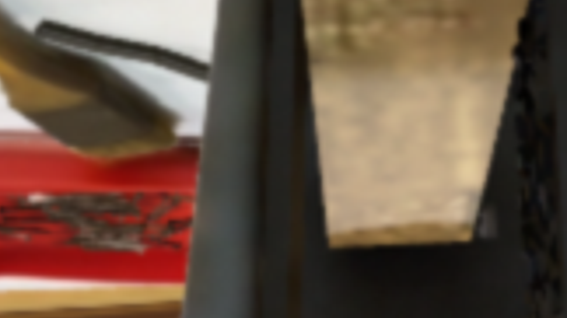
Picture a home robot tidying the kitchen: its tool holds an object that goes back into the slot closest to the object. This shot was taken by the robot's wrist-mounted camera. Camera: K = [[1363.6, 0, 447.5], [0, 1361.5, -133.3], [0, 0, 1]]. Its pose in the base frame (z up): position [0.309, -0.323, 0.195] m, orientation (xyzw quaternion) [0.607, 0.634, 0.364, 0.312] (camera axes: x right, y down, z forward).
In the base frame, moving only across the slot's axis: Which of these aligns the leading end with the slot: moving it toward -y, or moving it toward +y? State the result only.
+y
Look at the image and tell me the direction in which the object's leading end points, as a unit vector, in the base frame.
[1.00, 0.02, -0.06]
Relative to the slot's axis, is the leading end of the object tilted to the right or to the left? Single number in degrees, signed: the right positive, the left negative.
0
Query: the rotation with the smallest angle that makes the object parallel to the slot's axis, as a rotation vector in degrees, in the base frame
[0, -3, 0]
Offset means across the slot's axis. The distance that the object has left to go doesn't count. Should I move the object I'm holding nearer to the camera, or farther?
I should move it farther.
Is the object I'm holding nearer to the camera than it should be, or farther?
It's nearer than it should be.
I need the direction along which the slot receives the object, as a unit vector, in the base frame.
[1.00, 0.03, 0.00]
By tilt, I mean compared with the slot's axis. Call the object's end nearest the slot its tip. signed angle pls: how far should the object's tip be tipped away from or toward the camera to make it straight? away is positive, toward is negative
-3°
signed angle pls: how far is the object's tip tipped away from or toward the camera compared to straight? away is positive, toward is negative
+3°
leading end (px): (399, 234)
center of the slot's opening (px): (411, 223)
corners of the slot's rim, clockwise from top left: (335, 210), (485, 206), (486, 236), (336, 240)
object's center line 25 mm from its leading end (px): (402, 188)
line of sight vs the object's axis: 14°
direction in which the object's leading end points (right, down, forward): [-0.05, 0.49, 0.87]
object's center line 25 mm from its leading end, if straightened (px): (402, 178)
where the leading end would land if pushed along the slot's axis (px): (399, 238)
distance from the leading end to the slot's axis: 3.1 mm
